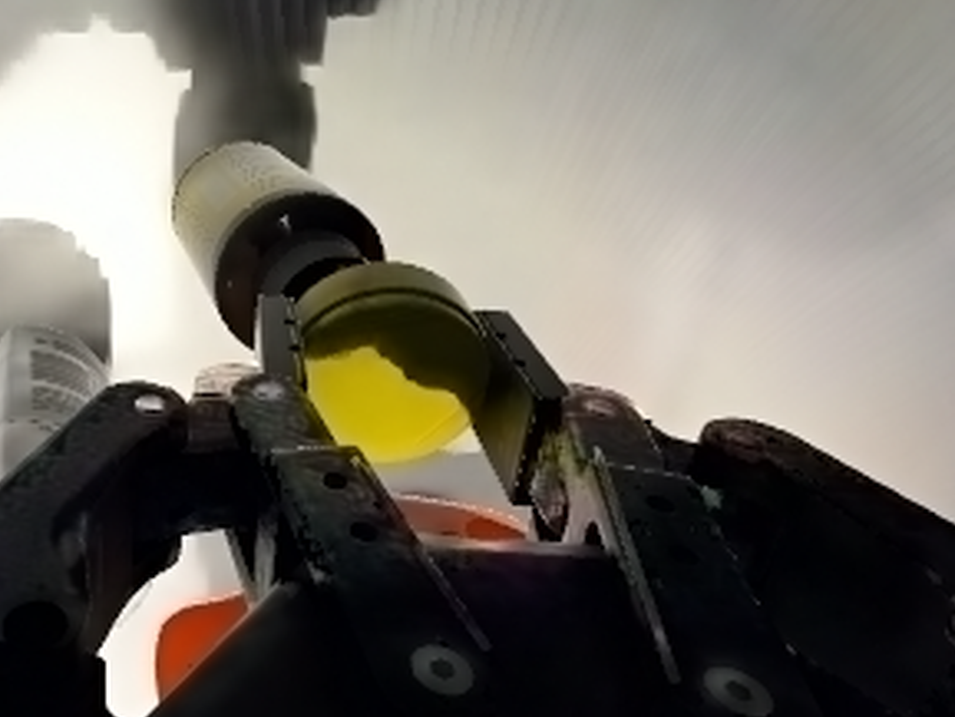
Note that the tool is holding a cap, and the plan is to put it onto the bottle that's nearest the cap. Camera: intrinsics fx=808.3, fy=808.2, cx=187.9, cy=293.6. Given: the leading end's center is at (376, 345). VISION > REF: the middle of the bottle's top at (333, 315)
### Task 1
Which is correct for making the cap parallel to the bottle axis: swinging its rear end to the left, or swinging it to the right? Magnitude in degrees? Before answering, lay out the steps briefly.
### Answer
Leading end at (376, 345)
10 mm back along its center line: (384, 374)
If it were straight, that would be at (396, 367)
The difference has a component of 10.5 px to the left
At about 4.83 px/mm, that's 10.5 / 4.83 = 2.2 mm
Its rear end leans asin(2.2 / 10) = 13° that way, so its leading end points to the right
=> 13° right
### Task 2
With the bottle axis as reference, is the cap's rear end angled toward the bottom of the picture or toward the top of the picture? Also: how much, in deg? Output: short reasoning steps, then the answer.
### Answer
Leading end at (376, 345)
10 mm back along its center line: (384, 374)
If it were straight, that would be at (396, 367)
The difference has a component of 7.5 px toward the bottom of the picture
At about 4.6 px/mm, that's 7.5 / 4.6 = 1.6 mm
Its rear end leans asin(1.6 / 10) = 9° that way, so its leading end points toward the top of the picture
=> 9° down
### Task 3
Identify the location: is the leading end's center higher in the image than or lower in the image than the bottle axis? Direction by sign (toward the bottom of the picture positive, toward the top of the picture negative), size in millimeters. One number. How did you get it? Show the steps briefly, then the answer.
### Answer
Leading end at (376, 345), bottle at (333, 315)
Gap along the axis ≈ 34.2 mm
Pushed straight on, it lands at (322, 287)
Its miss has a component of 28.7 px toward the top of the picture
Scale that way ≈ 3.75 px/mm
Offset = 28.7 / 3.75 = 7.7 mm
=> -7.7
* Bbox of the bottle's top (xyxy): [272, 255, 392, 371]
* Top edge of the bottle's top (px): (337, 255)
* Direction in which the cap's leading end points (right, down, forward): [0.04, -0.51, 0.86]
